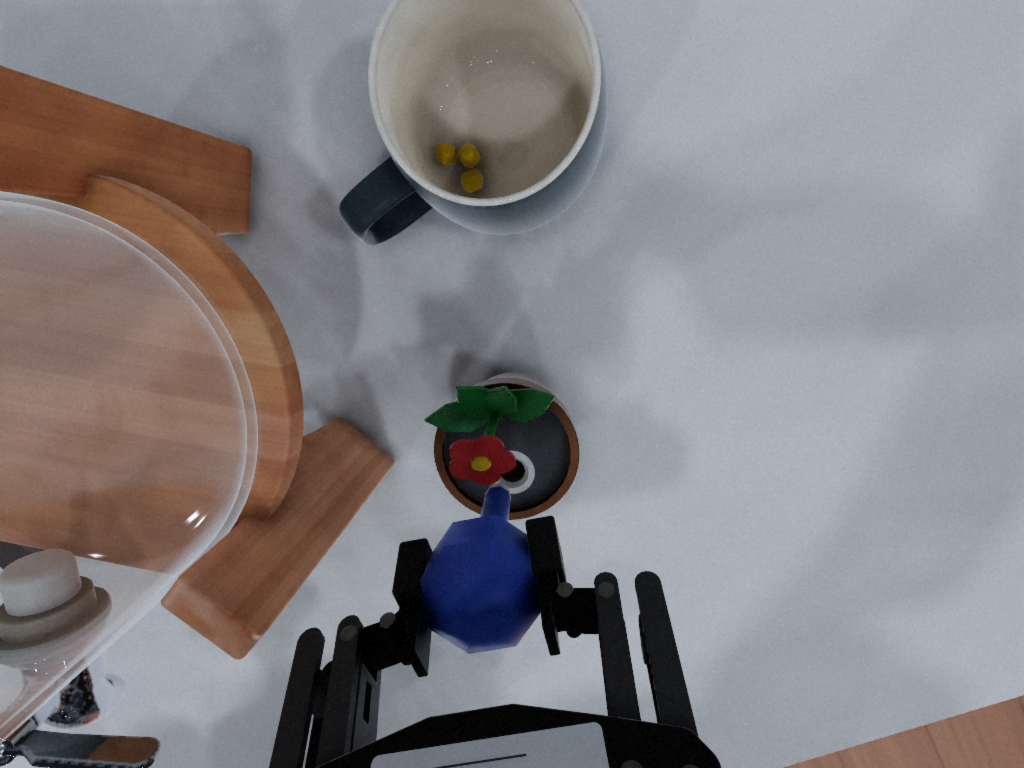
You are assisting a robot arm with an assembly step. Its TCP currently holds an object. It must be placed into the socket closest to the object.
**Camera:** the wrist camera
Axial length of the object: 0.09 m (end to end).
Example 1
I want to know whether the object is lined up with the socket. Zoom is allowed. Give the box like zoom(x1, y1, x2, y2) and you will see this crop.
zoom(450, 400, 590, 540)
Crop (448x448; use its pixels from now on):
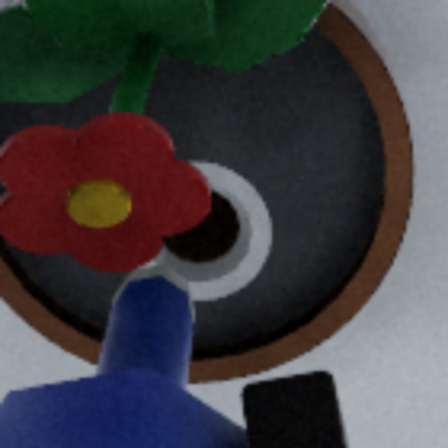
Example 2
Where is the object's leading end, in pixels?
(156, 296)
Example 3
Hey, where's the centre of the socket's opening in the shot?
(196, 231)
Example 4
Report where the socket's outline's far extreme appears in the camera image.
(187, 278)
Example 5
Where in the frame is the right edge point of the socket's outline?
(247, 242)
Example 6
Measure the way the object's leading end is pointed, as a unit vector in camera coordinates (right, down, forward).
[0.04, -0.14, 0.99]
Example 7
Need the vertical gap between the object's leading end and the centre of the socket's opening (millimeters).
23.0 mm
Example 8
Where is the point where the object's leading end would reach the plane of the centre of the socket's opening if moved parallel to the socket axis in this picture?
(171, 225)
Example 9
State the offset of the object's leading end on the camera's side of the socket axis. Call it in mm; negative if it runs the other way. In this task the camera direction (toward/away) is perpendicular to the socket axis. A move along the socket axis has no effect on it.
+0.1
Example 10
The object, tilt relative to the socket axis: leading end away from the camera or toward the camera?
away
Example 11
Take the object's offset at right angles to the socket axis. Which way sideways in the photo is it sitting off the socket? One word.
left
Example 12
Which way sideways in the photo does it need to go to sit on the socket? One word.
right
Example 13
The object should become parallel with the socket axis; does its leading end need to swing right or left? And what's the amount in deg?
right, 1°
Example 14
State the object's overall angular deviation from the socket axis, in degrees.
7°
